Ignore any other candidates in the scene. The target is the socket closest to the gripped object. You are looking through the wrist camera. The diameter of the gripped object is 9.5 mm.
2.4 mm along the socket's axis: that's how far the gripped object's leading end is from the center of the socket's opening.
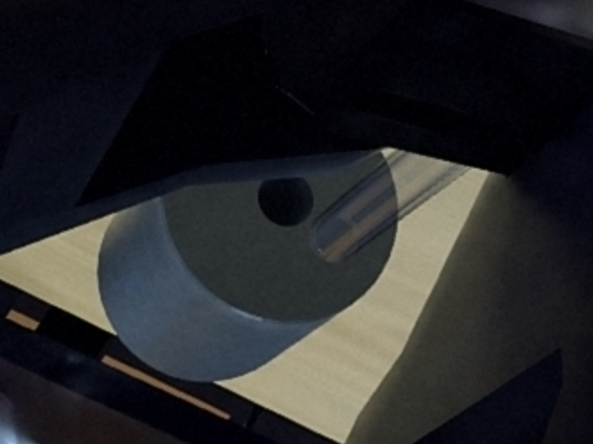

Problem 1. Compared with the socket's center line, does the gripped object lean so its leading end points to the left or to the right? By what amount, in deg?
4° right
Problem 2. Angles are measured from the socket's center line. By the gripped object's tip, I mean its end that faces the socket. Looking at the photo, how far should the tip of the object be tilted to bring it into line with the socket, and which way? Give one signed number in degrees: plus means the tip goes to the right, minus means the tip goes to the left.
-4°
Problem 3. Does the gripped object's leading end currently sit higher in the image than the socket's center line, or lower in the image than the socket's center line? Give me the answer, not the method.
Lower
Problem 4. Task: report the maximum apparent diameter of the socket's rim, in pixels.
58
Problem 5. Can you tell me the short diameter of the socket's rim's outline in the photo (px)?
53
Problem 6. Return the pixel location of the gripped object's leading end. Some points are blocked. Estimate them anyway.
(333, 236)
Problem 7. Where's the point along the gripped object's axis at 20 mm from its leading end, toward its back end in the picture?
(368, 209)
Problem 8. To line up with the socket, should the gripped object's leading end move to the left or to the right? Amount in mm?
9.2 mm left
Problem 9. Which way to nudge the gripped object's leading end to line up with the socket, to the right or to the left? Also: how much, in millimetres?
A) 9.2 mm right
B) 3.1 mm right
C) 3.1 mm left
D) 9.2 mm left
D
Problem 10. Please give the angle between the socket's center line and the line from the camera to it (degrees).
27
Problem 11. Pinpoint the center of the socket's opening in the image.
(285, 198)
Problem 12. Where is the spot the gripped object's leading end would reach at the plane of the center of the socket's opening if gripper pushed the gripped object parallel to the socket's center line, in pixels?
(328, 240)
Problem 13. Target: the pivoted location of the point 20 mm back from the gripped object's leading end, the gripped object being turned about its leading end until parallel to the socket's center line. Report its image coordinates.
(377, 201)
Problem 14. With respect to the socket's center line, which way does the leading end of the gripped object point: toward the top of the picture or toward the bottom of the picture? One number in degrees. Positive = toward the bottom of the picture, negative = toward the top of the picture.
-5
